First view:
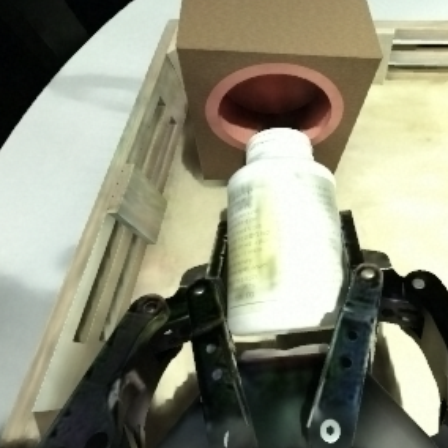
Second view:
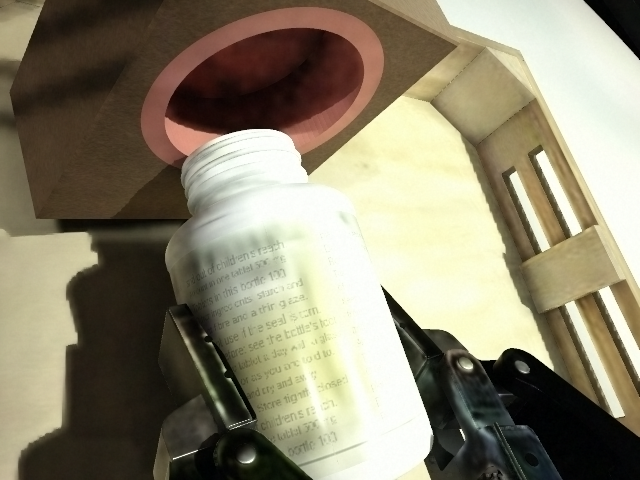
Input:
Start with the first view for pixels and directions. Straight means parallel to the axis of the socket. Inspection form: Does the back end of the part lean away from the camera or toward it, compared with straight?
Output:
The back end leans 4° away from the camera.

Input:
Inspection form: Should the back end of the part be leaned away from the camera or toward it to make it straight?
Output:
The back end should be leaned 4° toward the camera.

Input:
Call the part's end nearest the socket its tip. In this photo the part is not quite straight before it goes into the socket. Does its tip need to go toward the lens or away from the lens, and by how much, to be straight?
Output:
Away from the lens, 4°

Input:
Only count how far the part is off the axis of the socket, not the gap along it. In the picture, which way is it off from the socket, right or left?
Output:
right

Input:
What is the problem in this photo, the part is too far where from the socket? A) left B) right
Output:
B

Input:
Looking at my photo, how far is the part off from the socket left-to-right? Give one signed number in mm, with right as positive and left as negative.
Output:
+0.7 mm

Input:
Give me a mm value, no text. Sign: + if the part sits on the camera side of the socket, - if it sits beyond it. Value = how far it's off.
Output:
-21.6

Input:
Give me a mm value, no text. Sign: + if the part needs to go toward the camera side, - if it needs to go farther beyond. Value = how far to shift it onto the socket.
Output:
21.6
